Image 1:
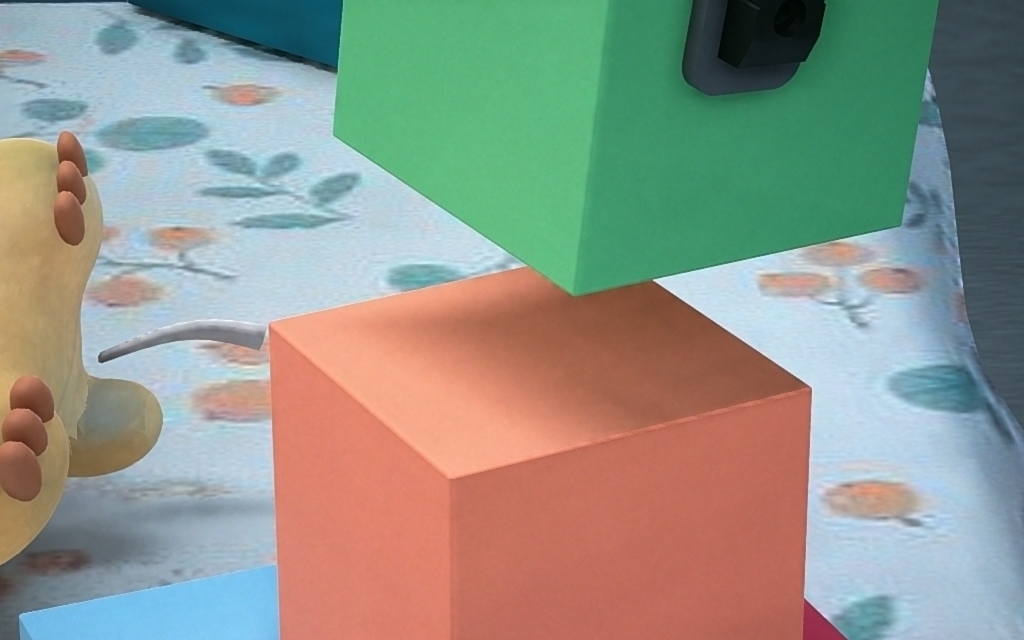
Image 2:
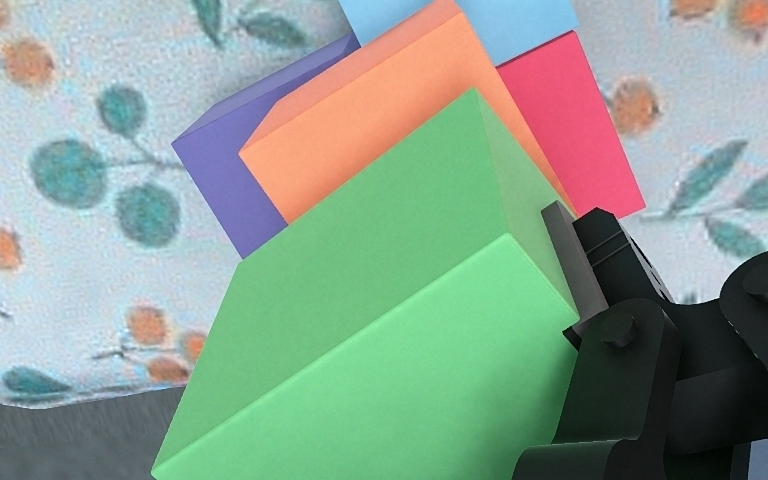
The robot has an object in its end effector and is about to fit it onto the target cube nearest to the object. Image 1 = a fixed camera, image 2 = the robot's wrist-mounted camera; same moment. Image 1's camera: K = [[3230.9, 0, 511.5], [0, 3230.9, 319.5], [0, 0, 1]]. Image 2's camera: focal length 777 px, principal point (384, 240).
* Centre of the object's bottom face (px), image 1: (613, 181)
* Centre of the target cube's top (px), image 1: (534, 352)
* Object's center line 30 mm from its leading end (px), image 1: (634, 16)
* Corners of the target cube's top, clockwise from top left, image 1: (264, 319), (607, 245), (816, 387), (448, 477)
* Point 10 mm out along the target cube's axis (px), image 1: (534, 299)
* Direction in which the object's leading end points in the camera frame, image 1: [-0.10, 0.90, 0.43]
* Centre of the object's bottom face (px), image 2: (440, 284)
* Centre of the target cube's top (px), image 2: (415, 193)
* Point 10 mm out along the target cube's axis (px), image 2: (416, 205)
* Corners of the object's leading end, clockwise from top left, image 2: (236, 264), (473, 84), (643, 304), (414, 440)
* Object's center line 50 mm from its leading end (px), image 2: (448, 420)
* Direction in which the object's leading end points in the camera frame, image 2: [0.04, -0.46, 0.89]
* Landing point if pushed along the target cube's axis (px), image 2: (435, 239)
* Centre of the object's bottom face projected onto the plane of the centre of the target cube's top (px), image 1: (611, 340)
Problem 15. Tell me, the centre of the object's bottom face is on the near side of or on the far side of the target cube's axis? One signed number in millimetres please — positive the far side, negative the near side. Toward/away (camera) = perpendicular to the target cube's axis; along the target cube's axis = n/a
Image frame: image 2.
14
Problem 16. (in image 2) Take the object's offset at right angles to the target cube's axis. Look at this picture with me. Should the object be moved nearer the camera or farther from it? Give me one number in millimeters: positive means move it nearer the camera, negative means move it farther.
+14 mm
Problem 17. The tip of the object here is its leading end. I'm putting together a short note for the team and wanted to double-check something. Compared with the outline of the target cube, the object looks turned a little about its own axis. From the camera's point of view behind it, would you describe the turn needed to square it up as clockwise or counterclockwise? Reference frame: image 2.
Clockwise
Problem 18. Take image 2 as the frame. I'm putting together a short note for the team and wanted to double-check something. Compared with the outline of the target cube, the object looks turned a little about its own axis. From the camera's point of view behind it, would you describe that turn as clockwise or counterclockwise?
Counterclockwise
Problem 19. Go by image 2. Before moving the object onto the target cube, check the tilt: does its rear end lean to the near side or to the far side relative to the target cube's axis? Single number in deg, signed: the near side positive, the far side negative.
-5.7
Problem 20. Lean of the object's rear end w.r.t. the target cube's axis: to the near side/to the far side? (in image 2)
Far side
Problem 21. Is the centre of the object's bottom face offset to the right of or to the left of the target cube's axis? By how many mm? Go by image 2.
Right, 5 mm
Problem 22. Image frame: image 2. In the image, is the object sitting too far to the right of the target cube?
Yes
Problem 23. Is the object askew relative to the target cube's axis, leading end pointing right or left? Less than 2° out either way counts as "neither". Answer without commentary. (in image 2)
neither
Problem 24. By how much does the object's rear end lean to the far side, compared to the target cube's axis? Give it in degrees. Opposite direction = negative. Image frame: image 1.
-1.1
